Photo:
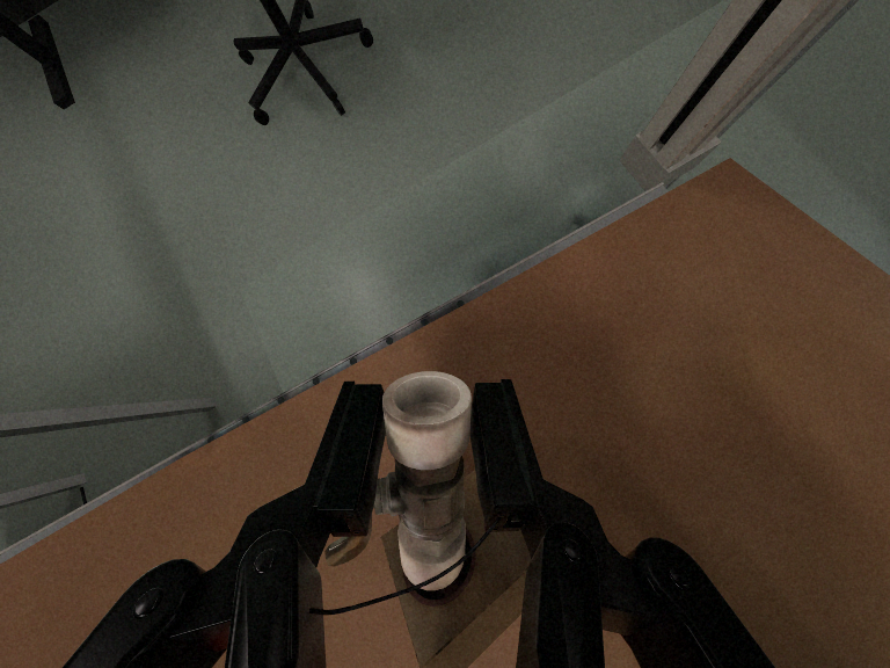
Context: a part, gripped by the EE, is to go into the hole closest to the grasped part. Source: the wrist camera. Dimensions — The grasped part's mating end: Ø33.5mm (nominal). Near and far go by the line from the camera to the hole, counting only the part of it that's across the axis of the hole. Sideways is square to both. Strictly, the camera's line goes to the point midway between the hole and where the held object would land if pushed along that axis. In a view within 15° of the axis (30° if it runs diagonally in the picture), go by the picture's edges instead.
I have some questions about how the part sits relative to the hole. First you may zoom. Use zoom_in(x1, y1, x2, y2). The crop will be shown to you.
zoom_in(170, 368, 470, 668)
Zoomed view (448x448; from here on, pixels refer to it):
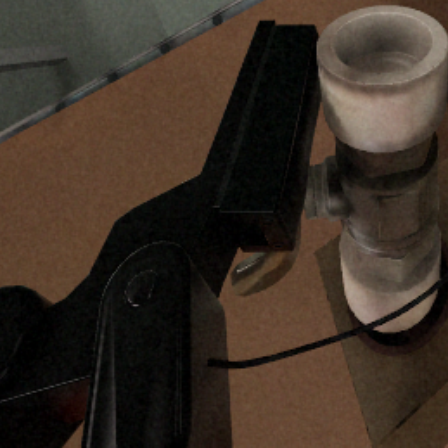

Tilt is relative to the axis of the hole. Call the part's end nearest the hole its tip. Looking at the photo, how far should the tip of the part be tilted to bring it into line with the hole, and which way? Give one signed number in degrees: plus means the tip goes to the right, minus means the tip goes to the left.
13°
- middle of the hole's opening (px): (400, 281)
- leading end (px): (391, 273)
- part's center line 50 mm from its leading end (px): (388, 175)
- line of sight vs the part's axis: 28°
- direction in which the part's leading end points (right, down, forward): [0.00, 0.92, 0.40]
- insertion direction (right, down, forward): [0.26, 0.87, 0.41]
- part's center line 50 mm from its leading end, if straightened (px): (346, 183)
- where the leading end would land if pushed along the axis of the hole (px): (396, 283)
